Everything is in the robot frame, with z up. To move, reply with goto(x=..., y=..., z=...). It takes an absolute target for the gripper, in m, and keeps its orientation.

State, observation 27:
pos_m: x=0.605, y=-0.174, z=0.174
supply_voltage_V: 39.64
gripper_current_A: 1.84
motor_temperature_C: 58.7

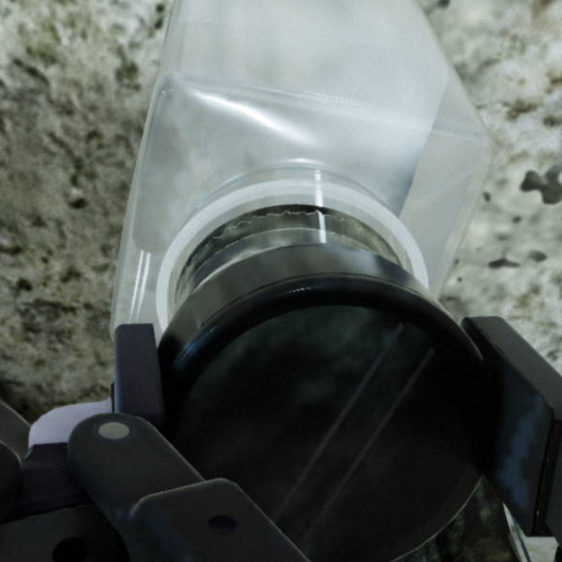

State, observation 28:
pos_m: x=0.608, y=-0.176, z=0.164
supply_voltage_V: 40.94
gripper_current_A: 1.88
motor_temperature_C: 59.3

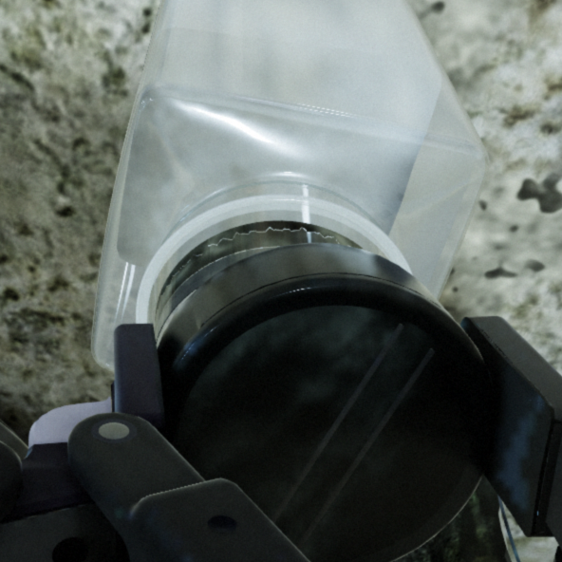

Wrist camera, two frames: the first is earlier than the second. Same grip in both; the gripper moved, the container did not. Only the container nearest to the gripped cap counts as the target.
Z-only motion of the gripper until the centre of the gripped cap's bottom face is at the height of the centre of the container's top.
goto(x=0.608, y=-0.176, z=0.157)

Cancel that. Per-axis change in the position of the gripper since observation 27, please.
x=0.003, y=-0.002, z=-0.010

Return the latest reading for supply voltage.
40.94 V
